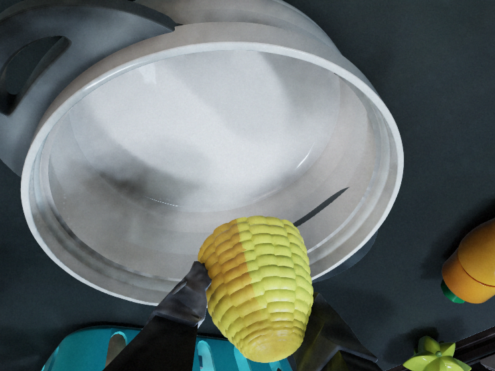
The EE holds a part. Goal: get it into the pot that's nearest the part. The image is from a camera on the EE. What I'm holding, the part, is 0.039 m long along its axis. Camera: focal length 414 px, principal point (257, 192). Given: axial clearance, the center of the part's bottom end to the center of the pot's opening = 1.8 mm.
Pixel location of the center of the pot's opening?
(225, 215)

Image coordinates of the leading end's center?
(250, 248)

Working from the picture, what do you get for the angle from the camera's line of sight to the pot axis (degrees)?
50 deg

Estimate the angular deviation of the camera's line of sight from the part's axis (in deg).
52 deg

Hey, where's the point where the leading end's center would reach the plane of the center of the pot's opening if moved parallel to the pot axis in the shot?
(249, 244)

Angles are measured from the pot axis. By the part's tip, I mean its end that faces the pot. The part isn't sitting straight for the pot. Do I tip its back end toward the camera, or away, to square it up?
Away

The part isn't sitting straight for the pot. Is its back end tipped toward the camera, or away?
Toward

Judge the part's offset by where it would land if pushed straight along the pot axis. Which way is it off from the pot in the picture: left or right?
Right

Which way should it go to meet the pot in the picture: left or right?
Left

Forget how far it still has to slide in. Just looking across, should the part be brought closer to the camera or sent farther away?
closer

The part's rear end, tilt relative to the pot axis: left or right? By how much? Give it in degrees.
right, 1 deg
